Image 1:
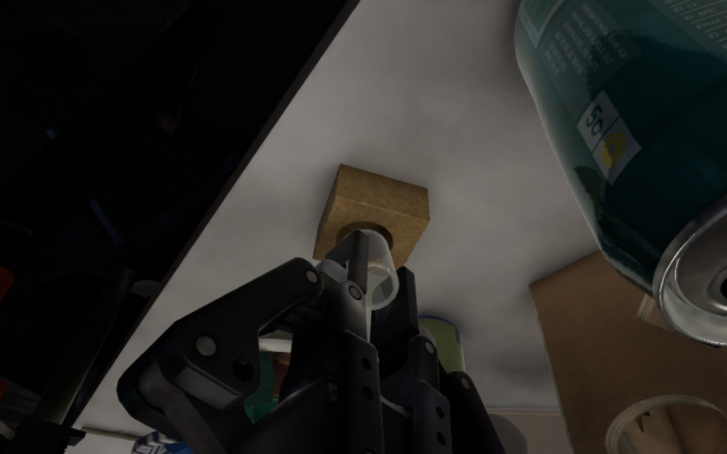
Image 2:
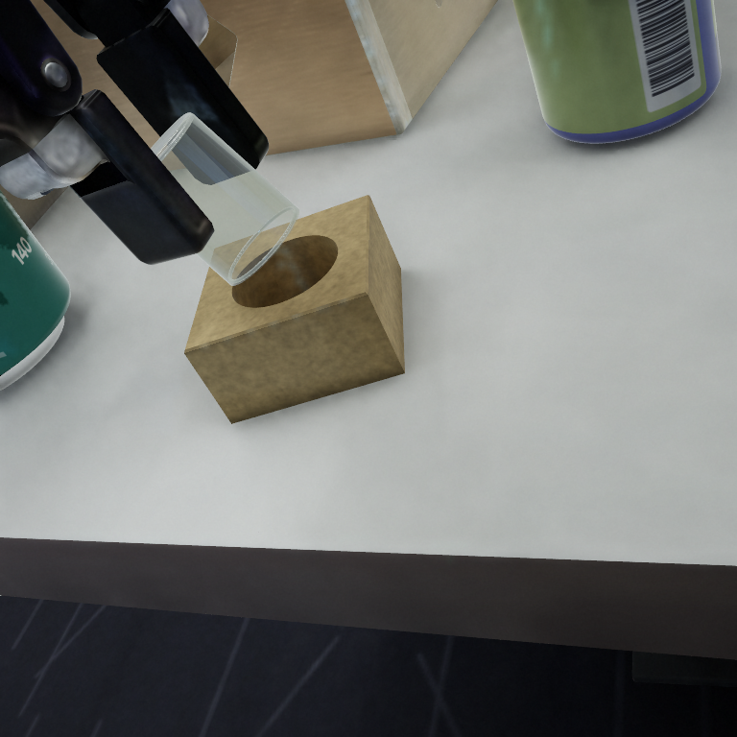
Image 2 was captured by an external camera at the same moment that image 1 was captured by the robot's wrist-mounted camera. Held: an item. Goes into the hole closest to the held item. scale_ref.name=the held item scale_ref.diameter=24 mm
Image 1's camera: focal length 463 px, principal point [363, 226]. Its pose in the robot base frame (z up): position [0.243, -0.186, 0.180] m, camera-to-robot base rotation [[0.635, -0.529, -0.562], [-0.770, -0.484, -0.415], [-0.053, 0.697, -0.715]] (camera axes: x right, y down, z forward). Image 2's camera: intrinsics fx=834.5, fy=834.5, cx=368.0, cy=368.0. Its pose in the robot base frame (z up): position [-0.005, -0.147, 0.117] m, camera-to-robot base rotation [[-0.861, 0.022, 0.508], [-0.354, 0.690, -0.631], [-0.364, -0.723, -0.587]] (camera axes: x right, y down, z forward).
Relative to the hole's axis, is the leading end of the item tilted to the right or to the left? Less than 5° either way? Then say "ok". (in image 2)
Right
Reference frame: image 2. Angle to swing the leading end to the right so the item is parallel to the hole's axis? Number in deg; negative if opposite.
-19.7
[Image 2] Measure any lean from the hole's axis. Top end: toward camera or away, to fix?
toward
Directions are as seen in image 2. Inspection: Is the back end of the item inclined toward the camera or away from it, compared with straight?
The back end is inclined 10.4° away from the camera.
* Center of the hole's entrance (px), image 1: [364, 242]
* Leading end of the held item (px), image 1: [363, 252]
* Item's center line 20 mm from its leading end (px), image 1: [368, 273]
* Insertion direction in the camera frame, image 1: [0.05, -0.70, 0.72]
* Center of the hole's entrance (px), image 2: [284, 270]
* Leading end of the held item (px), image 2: [263, 246]
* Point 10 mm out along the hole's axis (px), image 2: [266, 236]
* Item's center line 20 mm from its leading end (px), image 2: [197, 187]
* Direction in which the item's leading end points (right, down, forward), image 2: [0.69, 0.60, 0.42]
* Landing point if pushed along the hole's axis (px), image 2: [278, 273]
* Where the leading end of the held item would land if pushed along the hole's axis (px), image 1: [364, 239]
